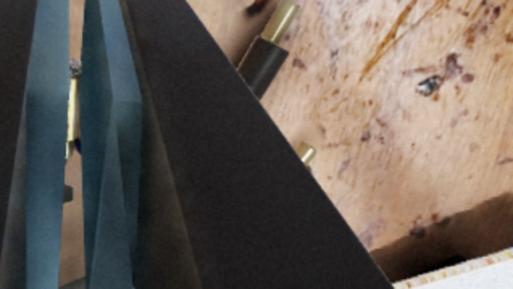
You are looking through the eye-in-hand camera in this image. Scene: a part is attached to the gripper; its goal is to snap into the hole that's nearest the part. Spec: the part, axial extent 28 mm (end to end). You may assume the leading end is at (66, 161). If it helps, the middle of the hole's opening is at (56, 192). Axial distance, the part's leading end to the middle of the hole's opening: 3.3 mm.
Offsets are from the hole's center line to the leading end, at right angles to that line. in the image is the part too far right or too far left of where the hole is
too far right
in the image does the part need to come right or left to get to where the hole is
left
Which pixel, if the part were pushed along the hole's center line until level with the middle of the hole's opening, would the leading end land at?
(65, 175)
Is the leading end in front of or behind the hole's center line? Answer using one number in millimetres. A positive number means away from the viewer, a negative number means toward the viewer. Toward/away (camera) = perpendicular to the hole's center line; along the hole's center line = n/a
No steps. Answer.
+6
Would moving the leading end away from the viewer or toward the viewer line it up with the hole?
toward
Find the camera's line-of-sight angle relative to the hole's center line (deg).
54
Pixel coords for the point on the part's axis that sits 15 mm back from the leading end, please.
(68, 115)
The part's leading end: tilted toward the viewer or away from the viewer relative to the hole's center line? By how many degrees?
26 deg away
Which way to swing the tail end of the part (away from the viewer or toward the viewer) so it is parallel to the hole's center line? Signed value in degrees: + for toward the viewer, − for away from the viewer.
-26
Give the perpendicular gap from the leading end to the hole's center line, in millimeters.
6
